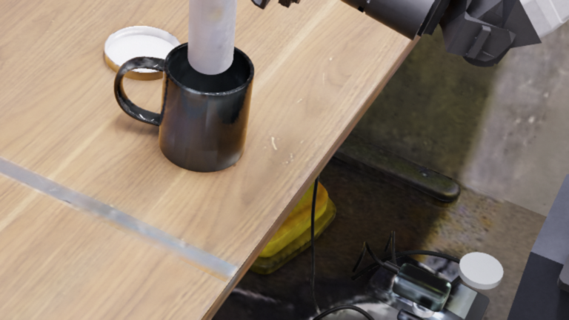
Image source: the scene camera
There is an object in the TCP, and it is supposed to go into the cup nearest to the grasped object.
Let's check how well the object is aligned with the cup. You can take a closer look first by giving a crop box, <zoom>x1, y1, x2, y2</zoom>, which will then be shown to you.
<zoom>100, 0, 270, 170</zoom>
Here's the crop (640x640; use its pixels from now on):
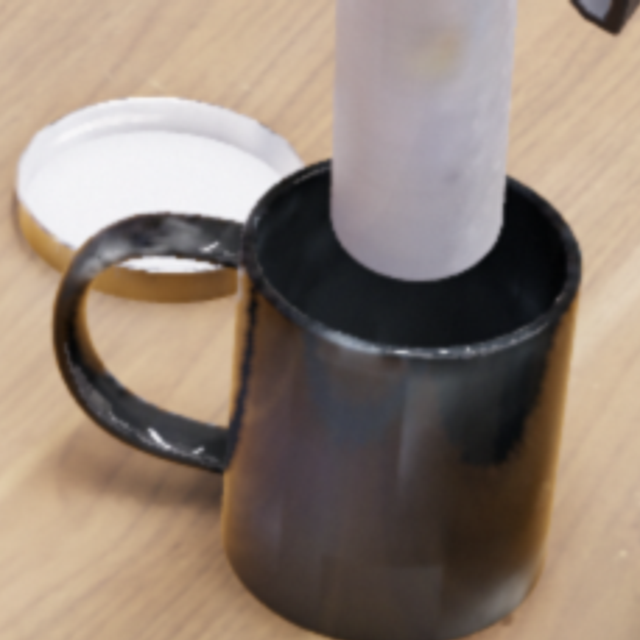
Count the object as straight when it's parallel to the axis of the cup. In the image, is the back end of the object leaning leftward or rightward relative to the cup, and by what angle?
Leftward, 2°
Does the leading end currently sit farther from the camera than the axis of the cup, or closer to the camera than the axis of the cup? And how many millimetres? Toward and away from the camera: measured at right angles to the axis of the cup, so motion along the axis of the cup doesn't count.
0.1 mm farther
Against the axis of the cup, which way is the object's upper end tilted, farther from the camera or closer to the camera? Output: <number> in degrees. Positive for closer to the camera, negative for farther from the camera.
14
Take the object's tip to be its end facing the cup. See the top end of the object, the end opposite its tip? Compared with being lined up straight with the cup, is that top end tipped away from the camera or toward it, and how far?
Toward the camera, 14 degrees.
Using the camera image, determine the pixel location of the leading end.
[416, 216]
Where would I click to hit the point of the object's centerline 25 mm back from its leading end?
[419, 155]
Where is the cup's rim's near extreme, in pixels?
[403, 345]
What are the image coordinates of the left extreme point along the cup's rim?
[253, 232]
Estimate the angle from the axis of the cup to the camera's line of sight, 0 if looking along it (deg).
53
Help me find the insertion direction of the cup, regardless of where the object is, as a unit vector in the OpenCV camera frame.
[-0.12, 0.75, 0.65]
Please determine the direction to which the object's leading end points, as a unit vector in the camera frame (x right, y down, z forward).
[-0.08, 0.57, 0.82]
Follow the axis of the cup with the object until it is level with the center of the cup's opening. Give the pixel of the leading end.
[413, 248]
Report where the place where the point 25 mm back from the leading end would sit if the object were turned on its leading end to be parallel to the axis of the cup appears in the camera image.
[424, 139]
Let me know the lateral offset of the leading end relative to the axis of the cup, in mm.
0.2
